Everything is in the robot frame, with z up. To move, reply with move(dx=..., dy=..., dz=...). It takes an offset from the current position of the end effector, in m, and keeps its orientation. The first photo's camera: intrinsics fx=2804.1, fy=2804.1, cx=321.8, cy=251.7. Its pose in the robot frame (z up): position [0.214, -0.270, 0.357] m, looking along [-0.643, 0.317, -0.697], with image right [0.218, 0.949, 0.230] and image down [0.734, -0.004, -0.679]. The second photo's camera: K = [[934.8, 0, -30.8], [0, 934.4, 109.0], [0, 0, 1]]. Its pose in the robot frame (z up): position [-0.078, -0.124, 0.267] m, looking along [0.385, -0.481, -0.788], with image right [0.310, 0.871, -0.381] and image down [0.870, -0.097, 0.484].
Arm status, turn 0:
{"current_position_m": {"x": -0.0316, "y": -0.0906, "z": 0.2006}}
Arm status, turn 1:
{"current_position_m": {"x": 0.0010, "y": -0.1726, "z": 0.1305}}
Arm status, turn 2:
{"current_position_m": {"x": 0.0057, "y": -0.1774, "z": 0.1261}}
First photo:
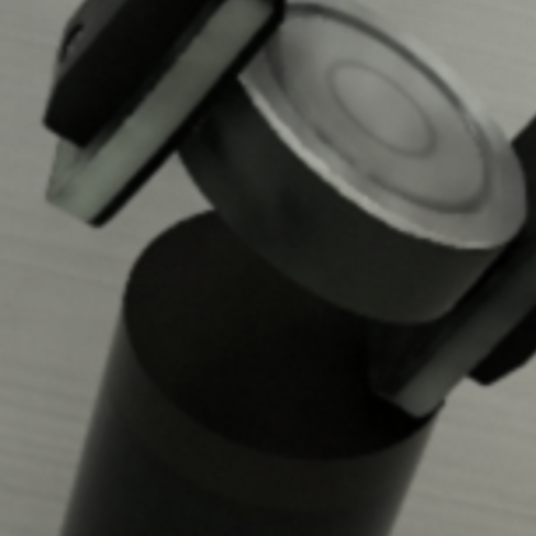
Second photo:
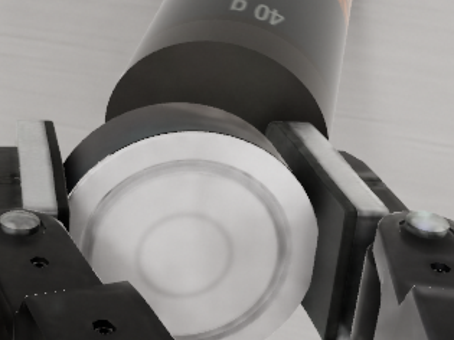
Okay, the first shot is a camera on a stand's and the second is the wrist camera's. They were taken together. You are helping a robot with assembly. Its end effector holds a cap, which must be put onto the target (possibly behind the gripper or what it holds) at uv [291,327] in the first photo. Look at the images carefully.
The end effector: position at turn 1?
{"x": 0.0010, "y": -0.1726, "z": 0.1305}
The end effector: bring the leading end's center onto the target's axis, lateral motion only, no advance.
move(dx=-0.0002, dy=0.0027, dz=0.0000)
